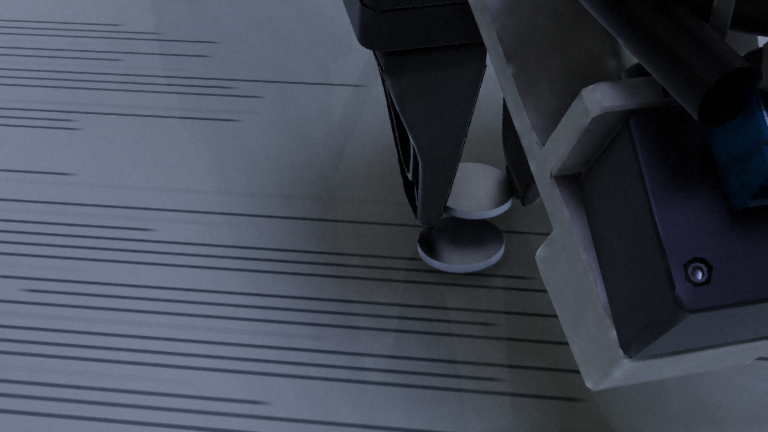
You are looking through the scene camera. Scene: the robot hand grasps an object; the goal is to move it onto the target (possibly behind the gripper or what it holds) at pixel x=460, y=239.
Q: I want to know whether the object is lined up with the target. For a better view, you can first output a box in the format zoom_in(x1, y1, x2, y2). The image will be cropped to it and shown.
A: zoom_in(410, 120, 570, 280)
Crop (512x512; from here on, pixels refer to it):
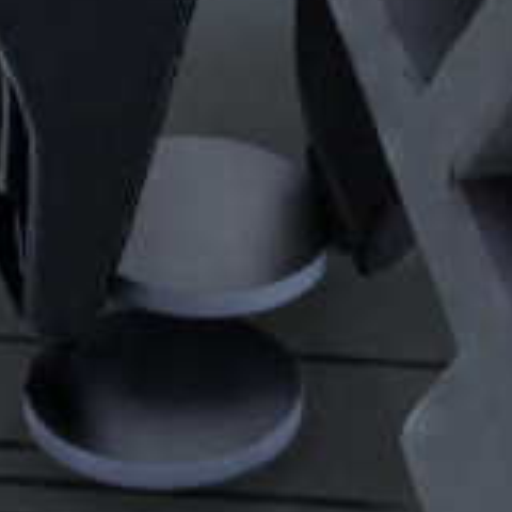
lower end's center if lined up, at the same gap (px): x=162, y=339
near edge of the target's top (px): x=163, y=466
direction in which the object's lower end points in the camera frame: [-0.02, 0.80, 0.60]
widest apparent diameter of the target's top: 280 px
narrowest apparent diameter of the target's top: 162 px
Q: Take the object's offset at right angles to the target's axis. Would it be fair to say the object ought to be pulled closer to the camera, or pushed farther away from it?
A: pulled
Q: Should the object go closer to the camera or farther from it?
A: Closer
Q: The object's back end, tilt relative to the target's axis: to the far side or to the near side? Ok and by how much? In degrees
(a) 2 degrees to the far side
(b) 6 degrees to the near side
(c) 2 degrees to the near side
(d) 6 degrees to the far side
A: c
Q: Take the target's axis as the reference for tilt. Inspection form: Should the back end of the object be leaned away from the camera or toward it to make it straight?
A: The back end should be leaned 2° away from the camera.
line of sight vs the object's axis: 54 degrees
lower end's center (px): x=195, y=247
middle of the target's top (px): x=162, y=382
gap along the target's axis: 4 mm
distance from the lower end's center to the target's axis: 12 mm
